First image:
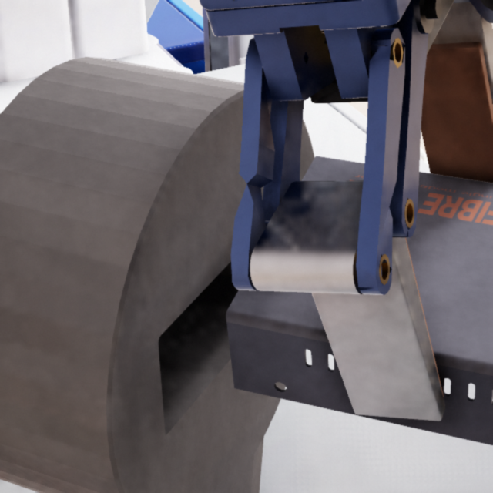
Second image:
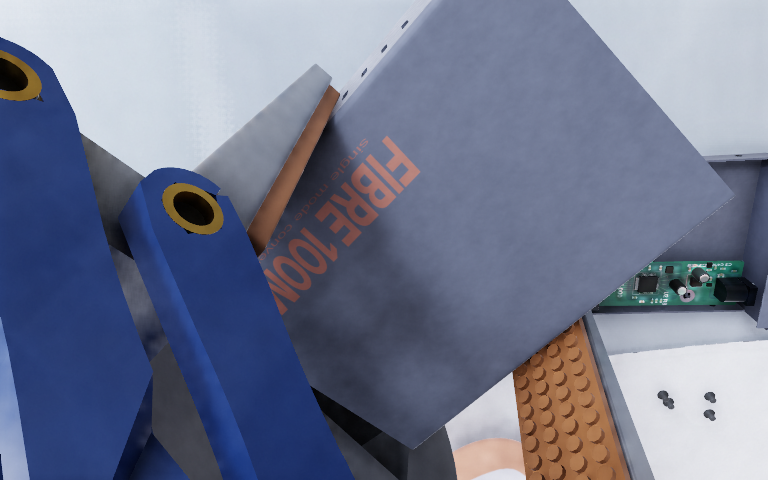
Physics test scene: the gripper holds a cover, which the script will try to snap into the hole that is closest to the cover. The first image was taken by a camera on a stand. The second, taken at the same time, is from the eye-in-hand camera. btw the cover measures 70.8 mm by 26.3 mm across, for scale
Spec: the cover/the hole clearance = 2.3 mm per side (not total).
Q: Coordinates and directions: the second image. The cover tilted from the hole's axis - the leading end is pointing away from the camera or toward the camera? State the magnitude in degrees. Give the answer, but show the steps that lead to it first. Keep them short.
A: If it were straight, the cover would be seen about 59° from end-on
It's seen about 57° from end-on
Its tail end leans 59 - 57 = 2° toward the camera, so its leading end points away from the camera
Final answer: Away, 2°
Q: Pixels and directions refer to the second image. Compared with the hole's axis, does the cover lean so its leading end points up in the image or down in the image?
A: Down
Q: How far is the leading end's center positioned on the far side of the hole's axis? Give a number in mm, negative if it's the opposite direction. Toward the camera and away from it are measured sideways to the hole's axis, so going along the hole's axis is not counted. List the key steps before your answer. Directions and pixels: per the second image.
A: The second image: leading end at [312, 348], hole at [322, 366]
The first image: leading end at [277, 265], hole at [229, 312]
Let g be the gap along the axis, d the offset away from the second image's camera, and s the offset downward in the second image
s ≈ -5.8 mm
In the second image it looks 0.7 mm out along the axis: 0.85 g + 0.53 d + 0.01 s = 0.7
In the first image it looks -15.6 mm across the axis (down is positive): 0.95 d + 0.32 s = -15.6
Solving: g = 9.9 mm, d = -14.5 mm
Final answer: -14.5
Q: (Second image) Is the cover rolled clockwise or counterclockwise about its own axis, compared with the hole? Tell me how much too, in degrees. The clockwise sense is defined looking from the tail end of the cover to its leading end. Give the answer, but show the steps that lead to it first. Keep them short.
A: Across its leading end, its midline runs from [195, 271] to [411, 413]
Matched to the hole, that would run from [203, 261] to [411, 426]
So it's rolled about 8° counterclockwise
Final answer: Counterclockwise, 8°
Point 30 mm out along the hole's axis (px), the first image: [330, 338]
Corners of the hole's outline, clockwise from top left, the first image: [287, 202], [288, 290], [165, 436], [157, 338]
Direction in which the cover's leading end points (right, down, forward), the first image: [-0.93, -0.17, 0.33]
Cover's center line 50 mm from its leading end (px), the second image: [447, 216]
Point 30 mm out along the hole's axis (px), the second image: [398, 308]
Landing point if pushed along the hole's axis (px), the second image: [287, 368]
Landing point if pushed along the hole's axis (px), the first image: [245, 257]
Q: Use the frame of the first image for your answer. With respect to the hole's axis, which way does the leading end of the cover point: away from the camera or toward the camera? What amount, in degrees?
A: Toward, 4°
